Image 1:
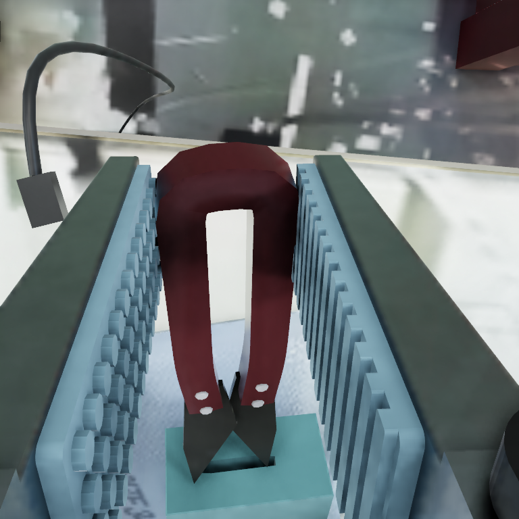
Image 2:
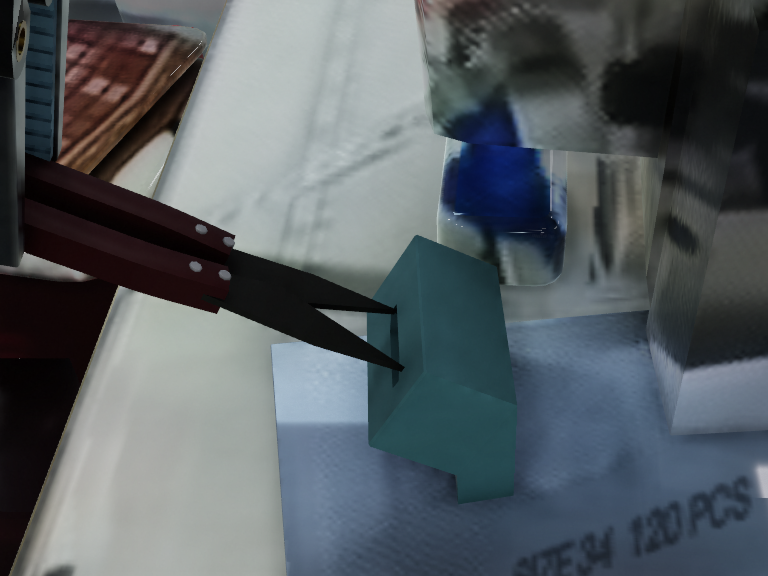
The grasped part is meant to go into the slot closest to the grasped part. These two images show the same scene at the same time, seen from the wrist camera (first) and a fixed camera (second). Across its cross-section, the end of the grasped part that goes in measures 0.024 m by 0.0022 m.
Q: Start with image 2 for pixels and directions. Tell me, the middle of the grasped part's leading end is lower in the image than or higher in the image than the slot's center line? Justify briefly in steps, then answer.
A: Leading end at x=399, y=339, slot at x=394, y=345
Gap along the axis ≈ 0.2 mm
Pushed straight in, it lands at x=400, y=340
Its miss has a component of 6.4 px toward the top of the picture
Scale that way ≈ 4.27 px/mm
Offset = 6.4 / 4.27 = 1.5 mm
So: Higher
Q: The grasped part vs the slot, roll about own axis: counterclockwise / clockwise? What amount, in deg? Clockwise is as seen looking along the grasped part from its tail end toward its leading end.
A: 7 degrees counterclockwise
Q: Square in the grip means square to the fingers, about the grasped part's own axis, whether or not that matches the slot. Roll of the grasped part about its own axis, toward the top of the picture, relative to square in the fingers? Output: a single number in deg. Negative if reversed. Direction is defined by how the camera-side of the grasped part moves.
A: 11
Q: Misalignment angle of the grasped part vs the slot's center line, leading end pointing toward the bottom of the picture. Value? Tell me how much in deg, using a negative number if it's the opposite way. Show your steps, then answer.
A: Leading end at x=399, y=339
50 mm back along its center line: x=198, y=266
If it were straight, that would be at x=198, y=266
The difference has a component of 0.6 px toward the bottom of the picture
At about 4.55 px/mm, that's 0.6 / 4.55 = 0.1 mm
Its tail end leans asin(0.1 / 50) = 0° that way
So: 0
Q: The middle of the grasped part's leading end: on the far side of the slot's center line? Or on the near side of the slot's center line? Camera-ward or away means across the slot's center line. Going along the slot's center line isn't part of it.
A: Near side
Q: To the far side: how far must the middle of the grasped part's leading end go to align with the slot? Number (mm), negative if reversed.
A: 2.3
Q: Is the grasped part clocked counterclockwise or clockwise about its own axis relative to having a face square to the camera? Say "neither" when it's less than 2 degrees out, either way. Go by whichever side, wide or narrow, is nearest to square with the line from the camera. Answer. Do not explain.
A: Clockwise
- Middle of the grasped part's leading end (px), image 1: x=230, y=472
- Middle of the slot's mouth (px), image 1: x=232, y=464
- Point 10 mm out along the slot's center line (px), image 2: x=356, y=331
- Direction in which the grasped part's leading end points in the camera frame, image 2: [0.89, 0.34, 0.31]
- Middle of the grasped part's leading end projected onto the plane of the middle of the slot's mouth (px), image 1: x=230, y=473
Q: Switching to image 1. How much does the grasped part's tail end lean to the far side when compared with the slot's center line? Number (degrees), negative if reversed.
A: 0
